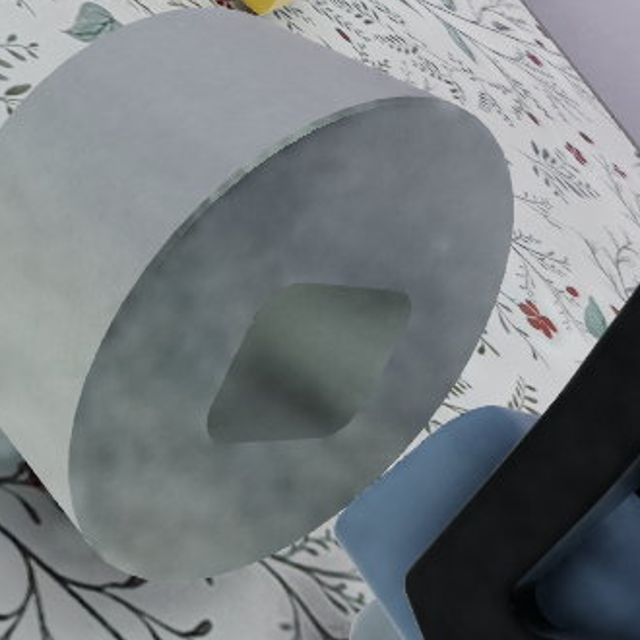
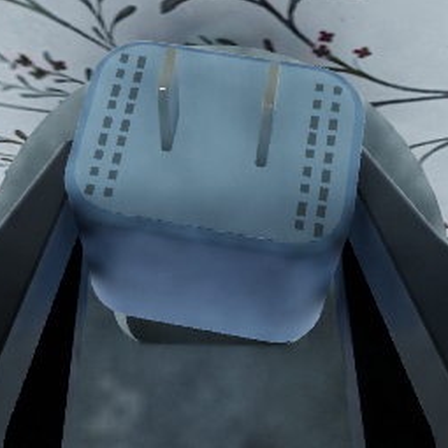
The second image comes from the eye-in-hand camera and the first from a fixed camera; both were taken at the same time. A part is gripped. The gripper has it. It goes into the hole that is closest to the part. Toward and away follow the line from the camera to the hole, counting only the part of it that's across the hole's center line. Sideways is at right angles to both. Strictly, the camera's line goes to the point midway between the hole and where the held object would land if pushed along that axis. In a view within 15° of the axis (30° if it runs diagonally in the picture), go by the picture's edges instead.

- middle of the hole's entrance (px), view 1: [313, 366]
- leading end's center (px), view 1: [450, 473]
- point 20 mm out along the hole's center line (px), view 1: [407, 441]
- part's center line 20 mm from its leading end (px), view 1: [551, 599]
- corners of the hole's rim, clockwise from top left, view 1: [271, 279], [425, 293], [347, 436], [192, 445]
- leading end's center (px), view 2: [212, 248]
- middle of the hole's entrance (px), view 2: [214, 266]
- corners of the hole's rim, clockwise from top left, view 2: [116, 190], [312, 192], [316, 346], [112, 343]
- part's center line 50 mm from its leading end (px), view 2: [218, 96]
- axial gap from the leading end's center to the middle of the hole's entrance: 0.028 m
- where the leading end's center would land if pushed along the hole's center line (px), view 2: [212, 267]
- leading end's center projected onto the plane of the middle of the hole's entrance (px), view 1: [315, 365]

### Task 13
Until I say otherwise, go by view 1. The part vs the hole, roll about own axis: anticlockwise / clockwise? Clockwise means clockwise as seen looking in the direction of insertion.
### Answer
clockwise

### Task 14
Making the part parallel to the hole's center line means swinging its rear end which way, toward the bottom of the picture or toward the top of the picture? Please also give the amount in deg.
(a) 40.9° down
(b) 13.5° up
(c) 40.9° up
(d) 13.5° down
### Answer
b
